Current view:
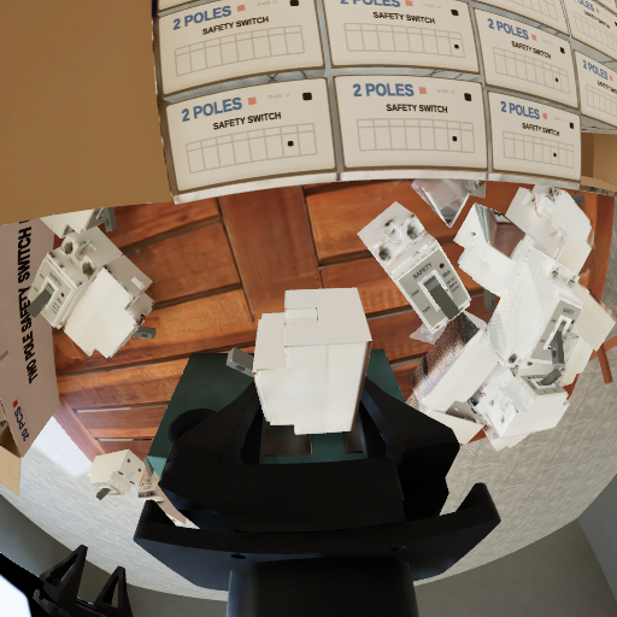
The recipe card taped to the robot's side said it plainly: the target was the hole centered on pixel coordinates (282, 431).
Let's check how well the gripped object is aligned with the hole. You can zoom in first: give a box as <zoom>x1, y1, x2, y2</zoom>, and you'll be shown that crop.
<zoom>200, 200, 480, 480</zoom>
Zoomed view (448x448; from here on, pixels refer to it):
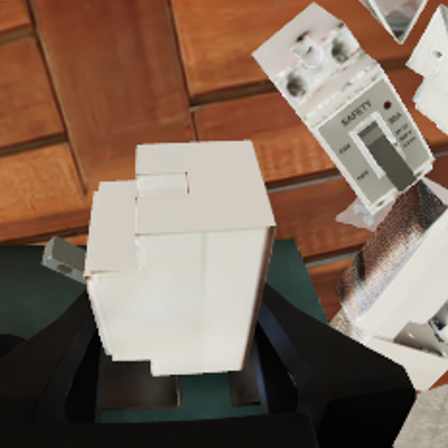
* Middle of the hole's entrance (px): [131, 370]
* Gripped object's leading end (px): [195, 334]
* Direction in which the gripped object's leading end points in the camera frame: [0.03, 0.74, 0.68]
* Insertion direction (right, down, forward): [0.01, 0.89, 0.45]
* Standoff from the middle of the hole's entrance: 8.9 mm
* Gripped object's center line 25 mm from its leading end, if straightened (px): [197, 283]
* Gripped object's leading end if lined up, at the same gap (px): [130, 354]
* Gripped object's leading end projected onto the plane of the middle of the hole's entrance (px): [195, 350]
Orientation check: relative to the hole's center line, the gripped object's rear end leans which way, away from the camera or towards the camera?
Towards
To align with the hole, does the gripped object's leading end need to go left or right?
Left
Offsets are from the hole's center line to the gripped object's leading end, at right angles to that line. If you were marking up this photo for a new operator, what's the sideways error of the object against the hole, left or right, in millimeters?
Right, 24.3 mm
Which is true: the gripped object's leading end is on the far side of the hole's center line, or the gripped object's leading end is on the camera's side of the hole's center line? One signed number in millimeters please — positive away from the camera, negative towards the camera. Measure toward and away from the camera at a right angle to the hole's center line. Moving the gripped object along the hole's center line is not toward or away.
9.6
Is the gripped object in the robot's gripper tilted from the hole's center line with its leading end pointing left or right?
Right
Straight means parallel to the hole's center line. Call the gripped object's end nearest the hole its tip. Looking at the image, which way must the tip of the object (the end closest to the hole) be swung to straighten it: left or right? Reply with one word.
left
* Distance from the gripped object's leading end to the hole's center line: 26.1 mm
